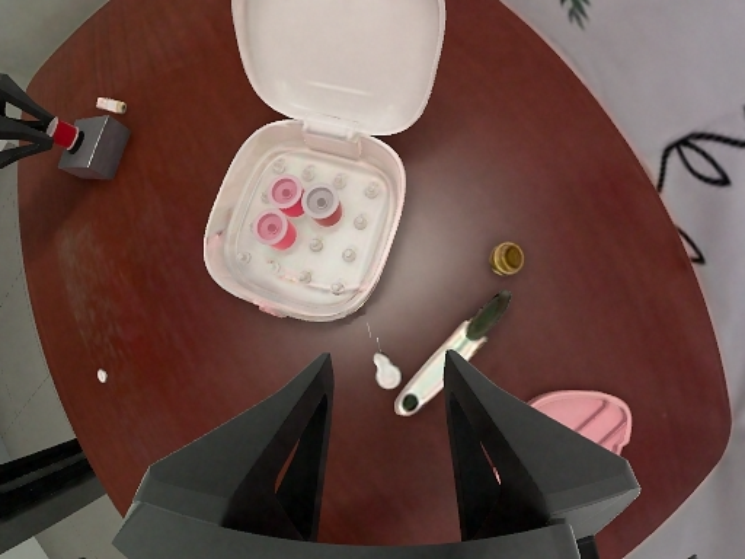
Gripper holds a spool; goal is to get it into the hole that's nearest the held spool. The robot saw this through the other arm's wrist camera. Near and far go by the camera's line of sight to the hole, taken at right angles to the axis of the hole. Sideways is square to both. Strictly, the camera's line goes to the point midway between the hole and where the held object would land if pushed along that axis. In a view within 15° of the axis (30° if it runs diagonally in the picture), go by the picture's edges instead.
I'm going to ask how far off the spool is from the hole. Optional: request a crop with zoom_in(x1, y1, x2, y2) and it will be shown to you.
zoom_in(0, 70, 150, 220)
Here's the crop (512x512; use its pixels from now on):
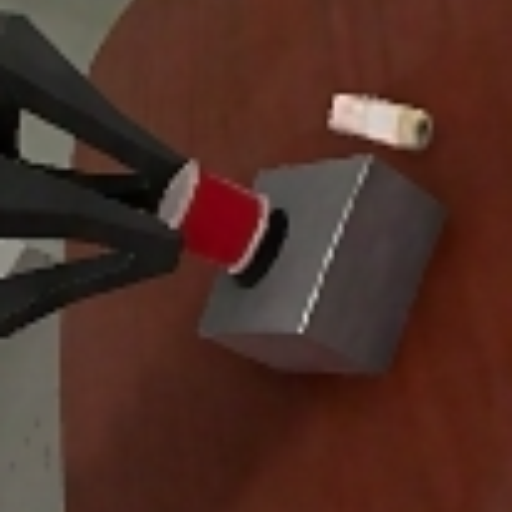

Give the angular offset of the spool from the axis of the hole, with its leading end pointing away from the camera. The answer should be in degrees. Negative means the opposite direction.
-7

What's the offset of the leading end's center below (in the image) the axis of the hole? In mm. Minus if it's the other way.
-2

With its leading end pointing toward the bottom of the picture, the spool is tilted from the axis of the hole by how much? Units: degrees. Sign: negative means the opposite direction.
-5

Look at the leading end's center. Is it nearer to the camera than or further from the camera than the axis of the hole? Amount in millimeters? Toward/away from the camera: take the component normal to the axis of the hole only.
Can't tell exactly from this view: somewhere between 10 mm nearer and 4 mm further. I'd look again from closer, or from another side.
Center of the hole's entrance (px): [260, 248]
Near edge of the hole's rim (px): [277, 258]
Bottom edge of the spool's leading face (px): [231, 274]
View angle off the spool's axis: 69°
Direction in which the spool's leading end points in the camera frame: [0.20, 0.07, 0.98]
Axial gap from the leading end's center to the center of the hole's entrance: 8 mm
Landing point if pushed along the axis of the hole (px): [268, 246]
